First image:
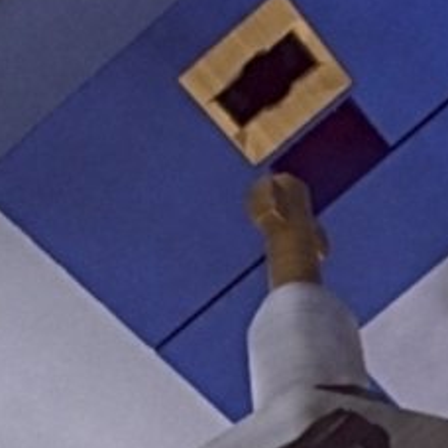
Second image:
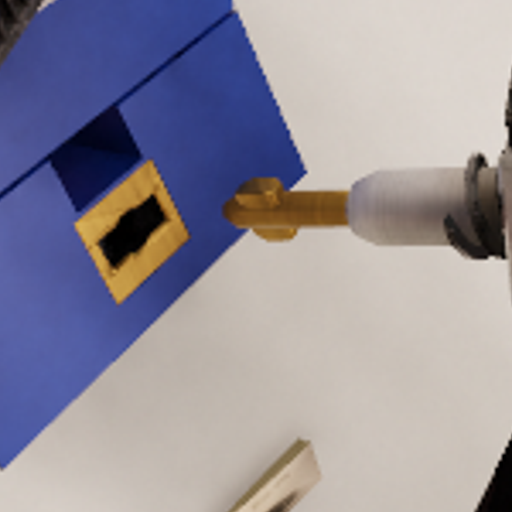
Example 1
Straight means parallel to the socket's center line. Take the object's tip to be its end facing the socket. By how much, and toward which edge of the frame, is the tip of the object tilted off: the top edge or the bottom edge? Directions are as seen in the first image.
8° toward the top edge
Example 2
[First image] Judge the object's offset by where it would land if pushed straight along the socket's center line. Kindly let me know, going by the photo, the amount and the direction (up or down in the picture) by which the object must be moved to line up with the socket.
Up, 6 mm
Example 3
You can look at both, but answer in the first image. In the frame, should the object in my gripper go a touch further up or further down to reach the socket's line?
up
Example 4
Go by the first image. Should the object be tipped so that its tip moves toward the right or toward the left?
Its tip should move toward the left.
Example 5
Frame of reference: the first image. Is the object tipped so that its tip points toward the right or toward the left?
Its tip points toward the right.
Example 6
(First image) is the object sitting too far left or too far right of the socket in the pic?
too far left
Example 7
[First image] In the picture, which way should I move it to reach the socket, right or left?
right
